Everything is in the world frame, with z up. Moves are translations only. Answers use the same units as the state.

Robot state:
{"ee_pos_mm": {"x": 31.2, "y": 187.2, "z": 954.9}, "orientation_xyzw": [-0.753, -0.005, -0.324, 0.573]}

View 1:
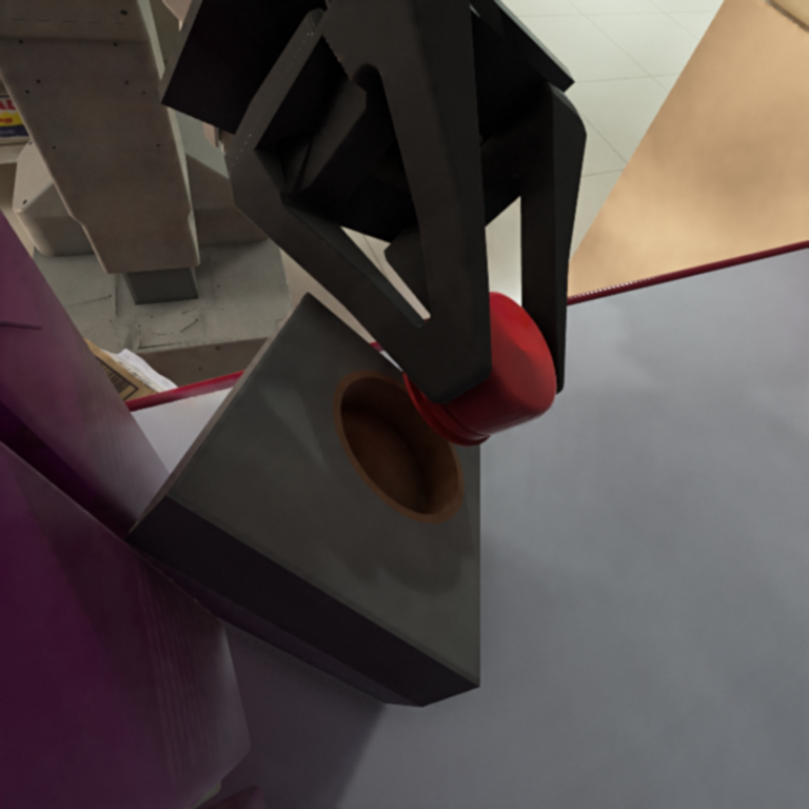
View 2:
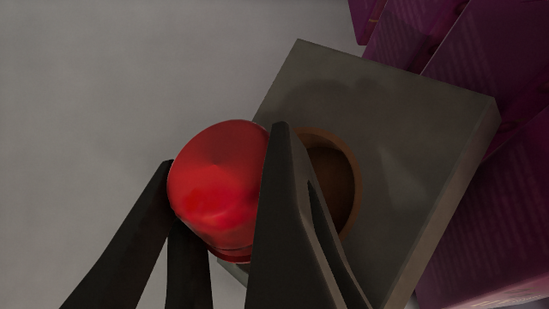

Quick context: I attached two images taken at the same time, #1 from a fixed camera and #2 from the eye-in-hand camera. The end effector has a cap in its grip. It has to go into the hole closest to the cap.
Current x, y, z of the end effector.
{"x": 31.2, "y": 187.2, "z": 954.9}
